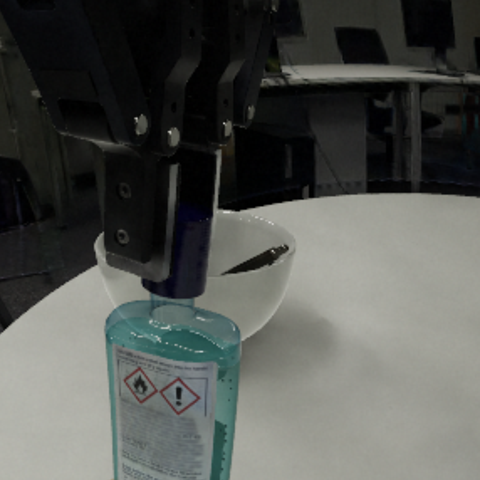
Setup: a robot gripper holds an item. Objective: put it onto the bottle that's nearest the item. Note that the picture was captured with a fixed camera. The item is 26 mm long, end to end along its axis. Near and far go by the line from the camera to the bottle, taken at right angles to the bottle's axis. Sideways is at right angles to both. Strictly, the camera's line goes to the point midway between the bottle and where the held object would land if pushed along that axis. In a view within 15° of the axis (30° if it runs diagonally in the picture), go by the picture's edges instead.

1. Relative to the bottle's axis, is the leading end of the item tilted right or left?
left
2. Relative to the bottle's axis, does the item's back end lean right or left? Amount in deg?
right, 7°
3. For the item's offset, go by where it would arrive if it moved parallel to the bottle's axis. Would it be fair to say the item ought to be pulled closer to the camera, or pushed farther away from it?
pulled
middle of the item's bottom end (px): (173, 285)
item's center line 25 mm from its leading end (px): (178, 213)
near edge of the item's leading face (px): (174, 299)
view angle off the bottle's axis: 65°
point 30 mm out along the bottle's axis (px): (168, 228)
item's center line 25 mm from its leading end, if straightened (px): (169, 213)
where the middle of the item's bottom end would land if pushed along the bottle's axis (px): (174, 310)
